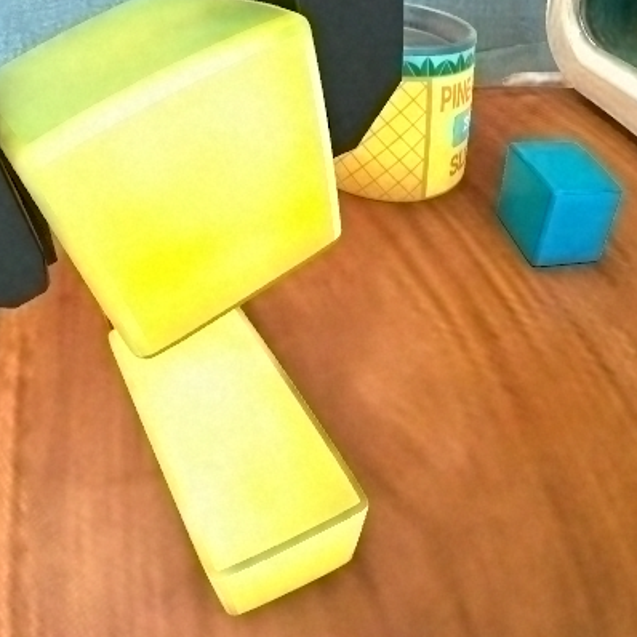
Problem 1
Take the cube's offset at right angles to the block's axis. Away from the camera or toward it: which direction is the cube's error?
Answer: Away from the camera.

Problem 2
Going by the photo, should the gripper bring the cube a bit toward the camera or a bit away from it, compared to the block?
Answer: A bit toward the camera, 0.6 mm.

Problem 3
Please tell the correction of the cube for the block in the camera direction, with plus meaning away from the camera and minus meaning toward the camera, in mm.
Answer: -0.6 mm

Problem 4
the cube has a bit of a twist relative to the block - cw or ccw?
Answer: ccw

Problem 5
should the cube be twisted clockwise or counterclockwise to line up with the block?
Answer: clockwise

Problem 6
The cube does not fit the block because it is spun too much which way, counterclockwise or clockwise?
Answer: counterclockwise

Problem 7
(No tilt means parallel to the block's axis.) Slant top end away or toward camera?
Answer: away

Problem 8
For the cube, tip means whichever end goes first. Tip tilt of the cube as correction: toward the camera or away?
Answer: As correction, the tip should be tilted 3° toward the camera.

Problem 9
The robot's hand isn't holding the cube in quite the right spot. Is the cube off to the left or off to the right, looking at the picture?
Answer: It's off to the right.

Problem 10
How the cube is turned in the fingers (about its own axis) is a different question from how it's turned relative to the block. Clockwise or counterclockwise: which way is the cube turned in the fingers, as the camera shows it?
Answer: counterclockwise

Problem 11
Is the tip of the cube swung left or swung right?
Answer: It's swung right.
